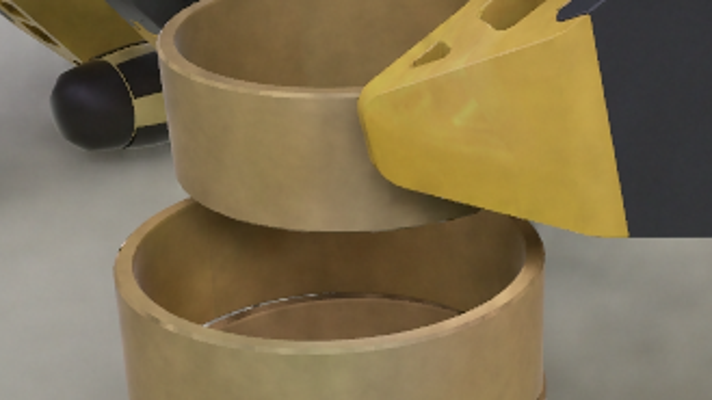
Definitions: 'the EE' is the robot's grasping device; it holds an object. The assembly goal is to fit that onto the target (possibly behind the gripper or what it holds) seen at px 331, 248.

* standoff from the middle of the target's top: 4.5 mm

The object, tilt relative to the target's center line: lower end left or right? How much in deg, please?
right, 3 degrees

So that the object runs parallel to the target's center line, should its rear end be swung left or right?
right
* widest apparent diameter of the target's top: 431 px
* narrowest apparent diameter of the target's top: 182 px

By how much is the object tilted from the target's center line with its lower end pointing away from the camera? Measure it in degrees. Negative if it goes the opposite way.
1

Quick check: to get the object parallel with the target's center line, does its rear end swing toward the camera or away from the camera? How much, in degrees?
away, 1 degree
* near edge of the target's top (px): (332, 351)
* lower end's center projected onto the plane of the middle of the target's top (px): (371, 174)
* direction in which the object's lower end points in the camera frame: [0.03, 0.88, 0.48]
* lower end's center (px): (371, 150)

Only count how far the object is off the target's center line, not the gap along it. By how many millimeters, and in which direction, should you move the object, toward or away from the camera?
30.8 mm toward the camera
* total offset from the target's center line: 31.6 mm
